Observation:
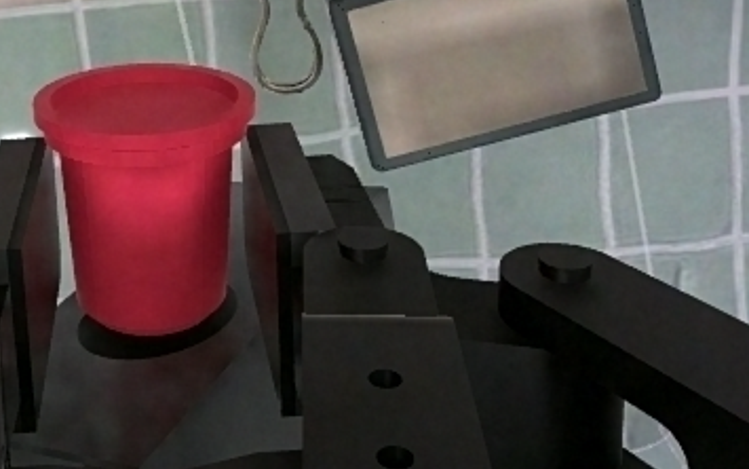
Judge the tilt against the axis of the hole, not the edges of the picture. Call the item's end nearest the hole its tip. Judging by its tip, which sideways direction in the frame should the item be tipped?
Right
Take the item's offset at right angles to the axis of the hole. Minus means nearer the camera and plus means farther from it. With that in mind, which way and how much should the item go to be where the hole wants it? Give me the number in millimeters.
+6.8 mm
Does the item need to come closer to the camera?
No.
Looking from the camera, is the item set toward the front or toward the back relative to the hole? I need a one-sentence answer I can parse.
It is set toward the front.
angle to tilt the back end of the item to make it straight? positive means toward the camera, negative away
-3°
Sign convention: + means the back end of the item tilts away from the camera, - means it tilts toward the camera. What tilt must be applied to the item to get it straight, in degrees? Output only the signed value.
+3
